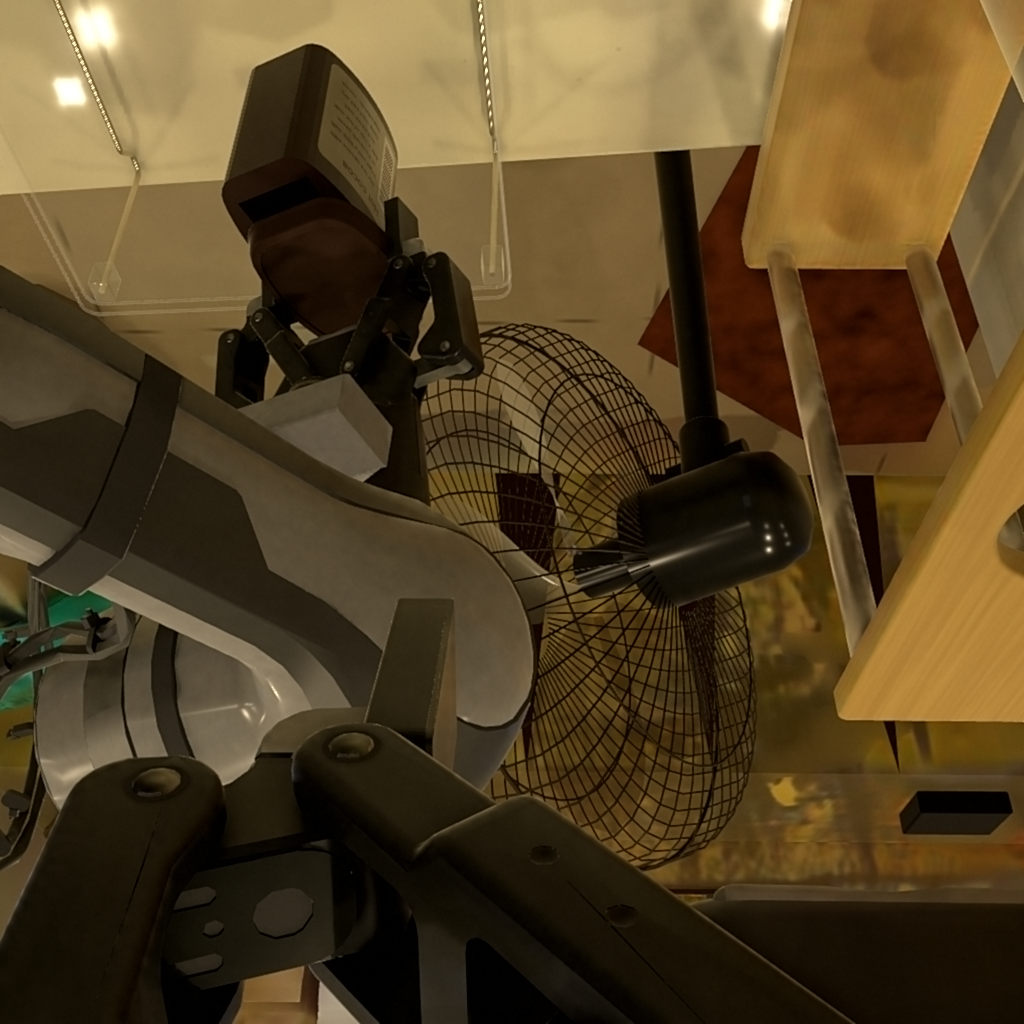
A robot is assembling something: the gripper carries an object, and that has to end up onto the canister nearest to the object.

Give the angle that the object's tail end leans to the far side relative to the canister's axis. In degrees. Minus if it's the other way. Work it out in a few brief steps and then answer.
Leading end at [340, 271]
10 mm back along its center line: [340, 285]
If it were straight, that would be at [338, 284]
The difference has a component of 1.0 px to the far side
At about 1.42 px/mm, that's 1.0 / 1.42 = 0.7 mm
Its tail end leans asin(0.7 / 10) = 4° that way, so its leading end points to the near side
So: 4
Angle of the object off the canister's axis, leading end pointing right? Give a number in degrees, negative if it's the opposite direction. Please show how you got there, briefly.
Leading end at [340, 271]
10 mm back along its center line: [340, 285]
If it were straight, that would be at [338, 284]
The difference has a component of 1.6 px right
At about 1.98 px/mm, that's 1.6 / 1.98 = 0.8 mm
Its tail end leans asin(0.8 / 10) = 5° that way, so its leading end points left
So: -5
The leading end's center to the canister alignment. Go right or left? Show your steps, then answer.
Leading end at [340, 271], canister at [306, 234]
Gap along the axis ≈ 23.8 mm
Pushed straight on, it lands at [345, 239]
Its miss has a component of 39.0 px right
Scale that way ≈ 1.93 px/mm
Offset = 39.0 / 1.93 = 20.2 mm
So: left
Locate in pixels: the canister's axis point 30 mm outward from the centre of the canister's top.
[299, 273]
